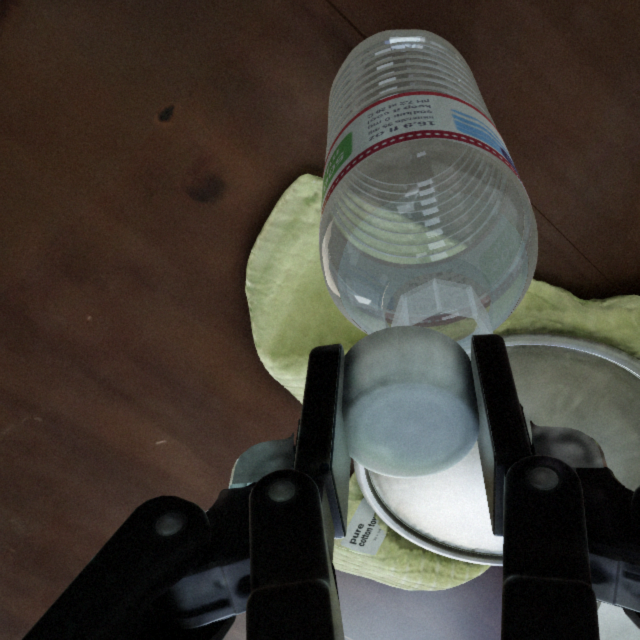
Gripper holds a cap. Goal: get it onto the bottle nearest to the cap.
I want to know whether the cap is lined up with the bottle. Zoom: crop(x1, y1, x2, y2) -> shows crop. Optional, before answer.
crop(250, 220, 530, 500)
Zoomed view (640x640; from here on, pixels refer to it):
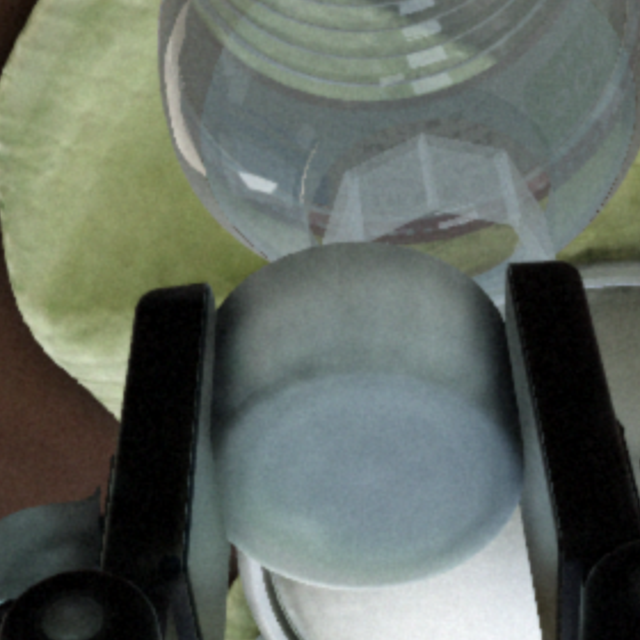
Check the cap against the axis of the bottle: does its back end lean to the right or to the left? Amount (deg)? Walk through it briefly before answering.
Leading end at [355, 363]
10 mm back along its center line: [358, 433]
If it were straight, that would be at [362, 432]
The difference has a component of 3.2 px to the left
At about 10.88 px/mm, that's 3.2 / 10.88 = 0.3 mm
Its back end leans asin(0.3 / 10) = 2° that way, so its leading end points to the right
Answer: Left, 2°
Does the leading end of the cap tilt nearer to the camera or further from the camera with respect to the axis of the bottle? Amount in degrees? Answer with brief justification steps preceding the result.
If it were straight, the cap would be seen about 39° from end-on
It's seen about 40° from end-on
Its back end leans 40 - 39 = 1° further from the camera, so its leading end points nearer to the camera
Answer: Nearer, 1°
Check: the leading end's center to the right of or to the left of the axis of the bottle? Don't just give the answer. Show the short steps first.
Leading end at [355, 363], bottle at [444, 293]
Gap along the axis ≈ 17.4 mm
Pushed straight on, it lands at [345, 259]
Its miss has a component of 93.9 px to the left
Scale that way ≈ 9.51 px/mm
Offset = 93.9 / 9.51 = 9.9 mm
Answer: Left
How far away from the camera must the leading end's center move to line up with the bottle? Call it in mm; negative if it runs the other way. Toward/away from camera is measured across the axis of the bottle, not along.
6.1
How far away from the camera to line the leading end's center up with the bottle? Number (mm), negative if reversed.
6.1
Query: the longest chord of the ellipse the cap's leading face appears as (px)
309 px
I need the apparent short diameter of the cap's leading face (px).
235 px
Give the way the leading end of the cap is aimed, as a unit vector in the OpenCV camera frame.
[0.06, -0.58, 0.81]
